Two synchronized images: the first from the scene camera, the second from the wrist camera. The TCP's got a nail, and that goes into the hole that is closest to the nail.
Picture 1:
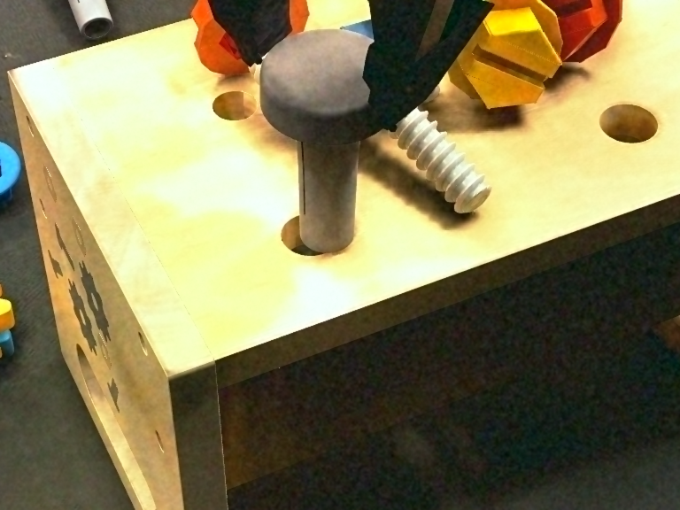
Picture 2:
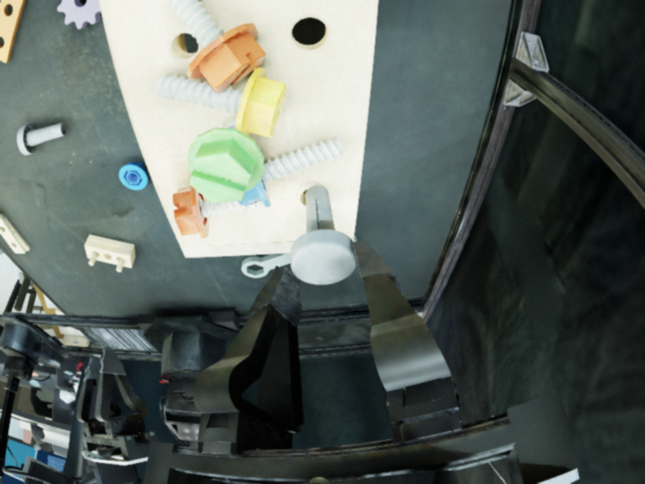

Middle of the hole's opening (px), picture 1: (310, 234)
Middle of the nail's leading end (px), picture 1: (327, 234)
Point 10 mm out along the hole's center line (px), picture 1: (310, 206)
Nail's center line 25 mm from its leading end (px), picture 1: (327, 163)
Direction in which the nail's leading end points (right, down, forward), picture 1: [-0.01, 0.70, 0.72]
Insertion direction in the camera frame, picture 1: [0.00, 0.69, 0.73]
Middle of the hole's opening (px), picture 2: (312, 198)
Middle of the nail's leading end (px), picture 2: (317, 194)
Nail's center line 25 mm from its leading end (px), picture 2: (319, 223)
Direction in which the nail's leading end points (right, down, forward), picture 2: [-0.07, -0.74, 0.67]
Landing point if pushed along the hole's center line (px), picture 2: (317, 193)
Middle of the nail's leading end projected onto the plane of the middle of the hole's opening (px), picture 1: (327, 236)
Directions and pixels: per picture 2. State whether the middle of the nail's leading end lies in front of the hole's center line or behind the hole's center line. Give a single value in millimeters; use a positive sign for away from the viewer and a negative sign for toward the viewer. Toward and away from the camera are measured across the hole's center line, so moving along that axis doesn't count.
-3.3
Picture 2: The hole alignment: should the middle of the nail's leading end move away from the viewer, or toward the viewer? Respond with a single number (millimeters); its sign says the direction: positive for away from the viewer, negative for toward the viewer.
3.3
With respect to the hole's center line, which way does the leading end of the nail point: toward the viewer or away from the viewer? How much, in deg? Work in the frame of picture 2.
Away, 1°
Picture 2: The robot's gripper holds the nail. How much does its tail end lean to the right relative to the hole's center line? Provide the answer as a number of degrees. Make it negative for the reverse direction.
0
